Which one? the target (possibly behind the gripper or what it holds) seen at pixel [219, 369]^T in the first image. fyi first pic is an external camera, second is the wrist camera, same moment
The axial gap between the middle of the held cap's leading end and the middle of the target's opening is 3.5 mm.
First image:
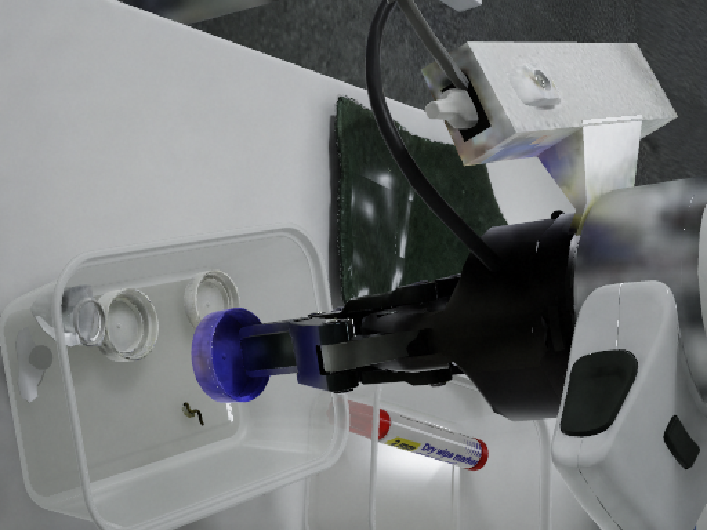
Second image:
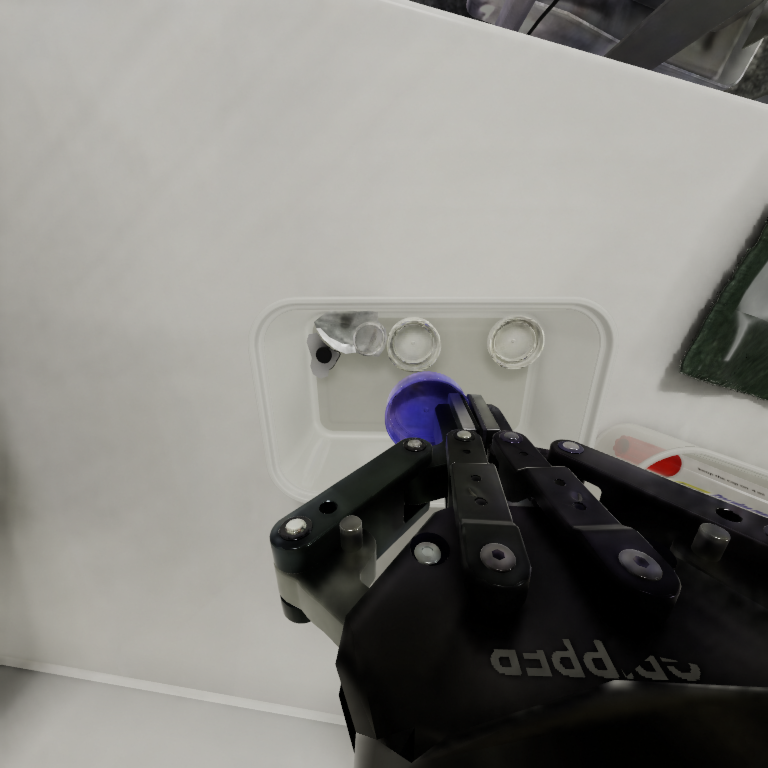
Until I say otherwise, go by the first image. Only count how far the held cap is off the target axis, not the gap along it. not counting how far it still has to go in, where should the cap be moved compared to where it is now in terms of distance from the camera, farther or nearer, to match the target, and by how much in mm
farther, 1 mm

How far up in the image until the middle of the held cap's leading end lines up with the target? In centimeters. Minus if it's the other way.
-0.5

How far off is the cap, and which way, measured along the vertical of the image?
5 mm toward the top
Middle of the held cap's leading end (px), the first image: (222, 356)
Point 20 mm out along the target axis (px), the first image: (254, 365)
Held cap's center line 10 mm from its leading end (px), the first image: (239, 354)
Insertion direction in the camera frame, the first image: [-0.80, 0.12, 0.59]
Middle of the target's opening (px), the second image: (426, 415)
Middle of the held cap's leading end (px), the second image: (426, 408)
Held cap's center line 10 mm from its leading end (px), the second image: (427, 418)
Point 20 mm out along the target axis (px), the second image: (430, 435)
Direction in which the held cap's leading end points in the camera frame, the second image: [0.03, -0.37, 0.93]
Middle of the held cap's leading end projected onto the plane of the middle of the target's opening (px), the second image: (425, 405)
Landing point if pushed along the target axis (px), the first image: (215, 357)

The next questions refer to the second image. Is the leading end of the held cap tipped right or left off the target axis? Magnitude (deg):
0 deg
